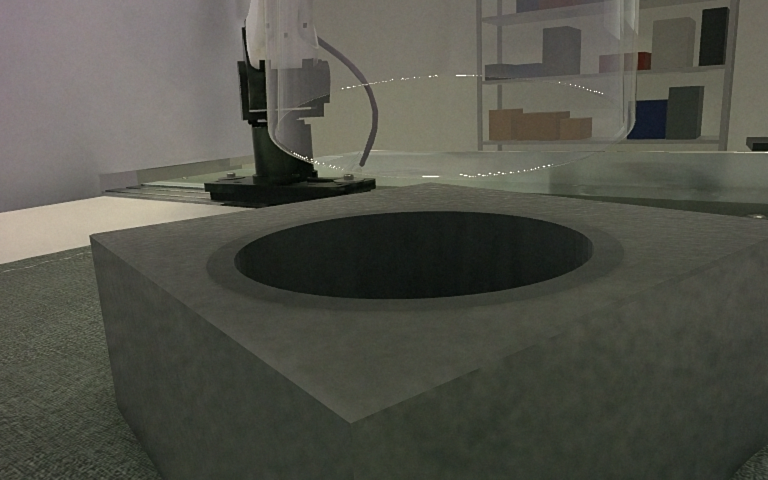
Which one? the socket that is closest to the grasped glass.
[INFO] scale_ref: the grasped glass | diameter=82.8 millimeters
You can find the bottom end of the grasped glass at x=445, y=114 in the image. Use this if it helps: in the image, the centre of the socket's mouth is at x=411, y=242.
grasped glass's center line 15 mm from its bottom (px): x=445, y=48
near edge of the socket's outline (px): x=405, y=299
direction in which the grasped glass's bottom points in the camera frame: [0.05, 0.88, 0.46]
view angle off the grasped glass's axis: 74°
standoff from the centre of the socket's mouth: 30.0 mm
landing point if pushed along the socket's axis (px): x=448, y=238

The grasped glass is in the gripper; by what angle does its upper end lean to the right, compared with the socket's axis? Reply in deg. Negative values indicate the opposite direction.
0

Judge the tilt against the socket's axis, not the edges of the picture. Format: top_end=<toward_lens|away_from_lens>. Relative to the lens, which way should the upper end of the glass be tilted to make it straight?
top_end=away_from_lens

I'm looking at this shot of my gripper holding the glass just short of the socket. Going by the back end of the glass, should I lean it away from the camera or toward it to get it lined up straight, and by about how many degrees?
Away from the camera, 15°

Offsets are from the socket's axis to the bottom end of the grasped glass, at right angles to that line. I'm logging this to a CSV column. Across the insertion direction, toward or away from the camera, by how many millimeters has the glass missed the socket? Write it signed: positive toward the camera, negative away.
-3.5
